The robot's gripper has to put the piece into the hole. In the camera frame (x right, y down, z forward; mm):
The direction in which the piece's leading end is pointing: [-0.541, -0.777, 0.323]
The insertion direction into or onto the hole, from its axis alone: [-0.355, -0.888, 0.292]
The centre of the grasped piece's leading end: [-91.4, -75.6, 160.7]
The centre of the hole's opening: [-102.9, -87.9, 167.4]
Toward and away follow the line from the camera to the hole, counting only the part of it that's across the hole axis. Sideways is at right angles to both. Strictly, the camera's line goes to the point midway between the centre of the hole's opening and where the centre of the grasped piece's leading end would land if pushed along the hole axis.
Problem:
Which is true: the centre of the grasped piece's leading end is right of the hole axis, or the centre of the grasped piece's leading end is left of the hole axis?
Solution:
right

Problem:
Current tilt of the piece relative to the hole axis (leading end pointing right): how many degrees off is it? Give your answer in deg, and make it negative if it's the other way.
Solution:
-10

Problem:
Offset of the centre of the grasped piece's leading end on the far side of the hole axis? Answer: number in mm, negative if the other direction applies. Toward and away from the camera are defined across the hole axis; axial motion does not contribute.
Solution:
-4.3

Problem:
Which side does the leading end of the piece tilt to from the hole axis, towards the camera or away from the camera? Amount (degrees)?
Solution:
away, 7 degrees
